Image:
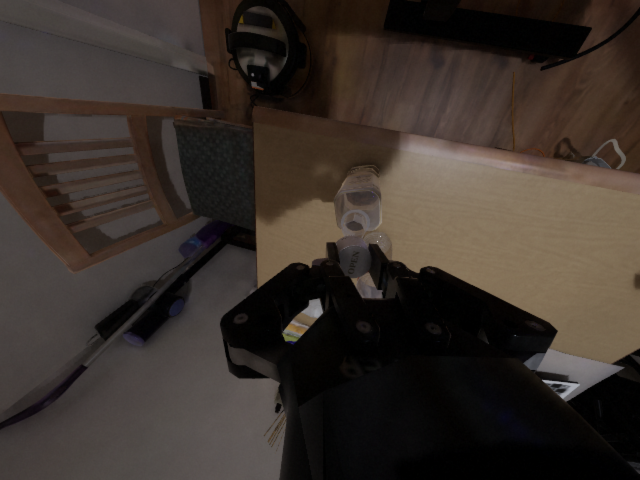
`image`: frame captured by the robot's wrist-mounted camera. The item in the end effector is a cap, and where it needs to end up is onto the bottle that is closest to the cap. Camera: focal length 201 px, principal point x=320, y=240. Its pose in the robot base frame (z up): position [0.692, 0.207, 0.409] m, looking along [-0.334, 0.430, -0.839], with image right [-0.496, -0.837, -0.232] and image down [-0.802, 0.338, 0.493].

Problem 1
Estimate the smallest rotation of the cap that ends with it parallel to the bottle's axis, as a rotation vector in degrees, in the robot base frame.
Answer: [-17, -2, 0]
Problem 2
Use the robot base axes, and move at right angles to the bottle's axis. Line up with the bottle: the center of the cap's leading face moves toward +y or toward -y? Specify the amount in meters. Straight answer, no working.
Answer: 0.000 m
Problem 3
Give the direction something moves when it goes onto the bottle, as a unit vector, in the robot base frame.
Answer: [0.00, 0.00, -1.00]
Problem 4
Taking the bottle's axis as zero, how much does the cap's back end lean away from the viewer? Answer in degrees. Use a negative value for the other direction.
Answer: -11
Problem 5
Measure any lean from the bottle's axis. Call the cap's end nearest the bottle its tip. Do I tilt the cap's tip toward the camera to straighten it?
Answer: Yes.
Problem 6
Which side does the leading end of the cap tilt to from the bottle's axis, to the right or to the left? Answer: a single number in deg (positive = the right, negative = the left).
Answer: -12
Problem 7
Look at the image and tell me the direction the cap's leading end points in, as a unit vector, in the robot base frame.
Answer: [-0.03, 0.29, -0.96]
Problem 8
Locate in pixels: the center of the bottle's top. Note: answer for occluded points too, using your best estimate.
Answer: x=353, y=230
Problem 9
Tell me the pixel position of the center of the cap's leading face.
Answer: x=349, y=251
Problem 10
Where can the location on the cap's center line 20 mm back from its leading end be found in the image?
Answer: x=353, y=261
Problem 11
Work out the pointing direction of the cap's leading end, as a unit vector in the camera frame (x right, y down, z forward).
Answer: [0.00, -0.35, 0.94]
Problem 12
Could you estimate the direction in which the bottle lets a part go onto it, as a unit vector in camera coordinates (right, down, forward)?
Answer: [0.23, -0.49, 0.84]
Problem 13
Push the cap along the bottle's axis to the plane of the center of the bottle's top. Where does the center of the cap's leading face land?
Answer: x=354, y=230
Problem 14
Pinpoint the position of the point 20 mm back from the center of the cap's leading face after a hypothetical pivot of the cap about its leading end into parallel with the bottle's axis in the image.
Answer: x=347, y=265
